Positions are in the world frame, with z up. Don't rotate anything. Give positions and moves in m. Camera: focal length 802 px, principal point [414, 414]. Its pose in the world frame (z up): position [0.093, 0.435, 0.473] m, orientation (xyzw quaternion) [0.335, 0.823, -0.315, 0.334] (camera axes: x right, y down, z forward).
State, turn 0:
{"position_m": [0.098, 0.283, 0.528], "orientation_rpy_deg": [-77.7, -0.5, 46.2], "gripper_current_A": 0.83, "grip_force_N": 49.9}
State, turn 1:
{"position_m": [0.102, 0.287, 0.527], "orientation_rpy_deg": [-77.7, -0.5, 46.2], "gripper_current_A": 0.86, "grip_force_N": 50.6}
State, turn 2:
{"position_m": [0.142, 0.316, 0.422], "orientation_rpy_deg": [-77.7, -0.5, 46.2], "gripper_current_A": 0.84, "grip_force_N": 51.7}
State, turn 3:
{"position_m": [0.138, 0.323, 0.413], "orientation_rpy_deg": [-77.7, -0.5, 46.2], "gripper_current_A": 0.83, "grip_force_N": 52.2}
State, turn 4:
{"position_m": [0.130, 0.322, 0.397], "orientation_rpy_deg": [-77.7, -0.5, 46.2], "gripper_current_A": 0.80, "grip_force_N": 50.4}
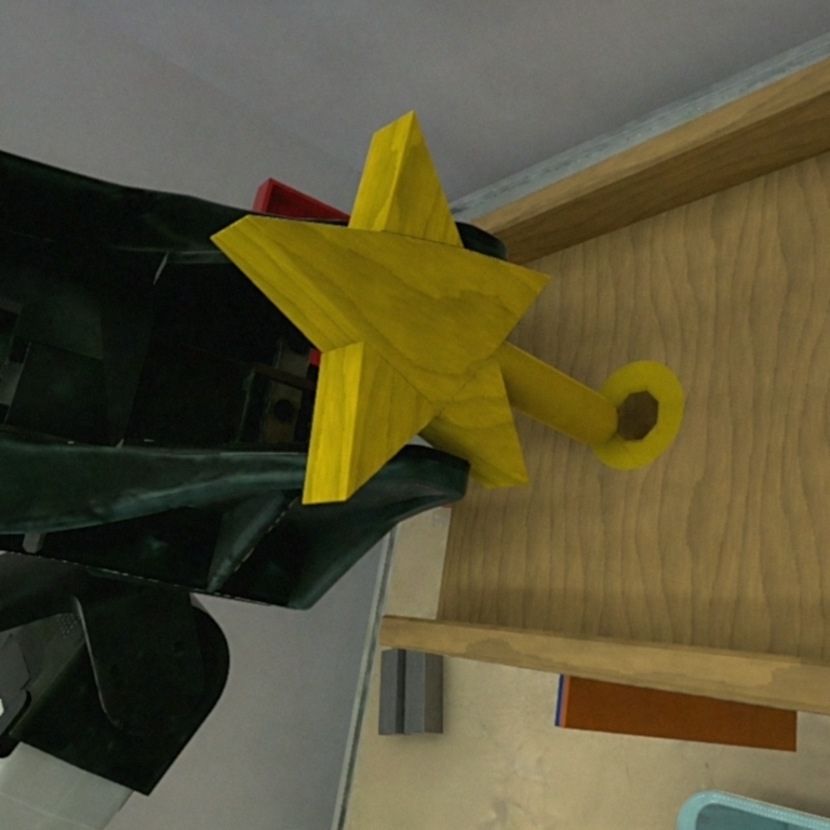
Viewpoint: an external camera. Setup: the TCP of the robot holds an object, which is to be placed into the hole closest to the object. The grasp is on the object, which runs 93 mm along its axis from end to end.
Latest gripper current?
0.80 A

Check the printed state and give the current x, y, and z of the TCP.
[0.130, 0.322, 0.397]

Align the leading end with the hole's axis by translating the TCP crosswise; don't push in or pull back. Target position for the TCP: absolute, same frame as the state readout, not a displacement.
[0.124, 0.325, 0.397]

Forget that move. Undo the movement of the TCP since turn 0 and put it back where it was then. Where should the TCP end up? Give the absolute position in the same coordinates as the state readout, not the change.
[0.098, 0.283, 0.528]
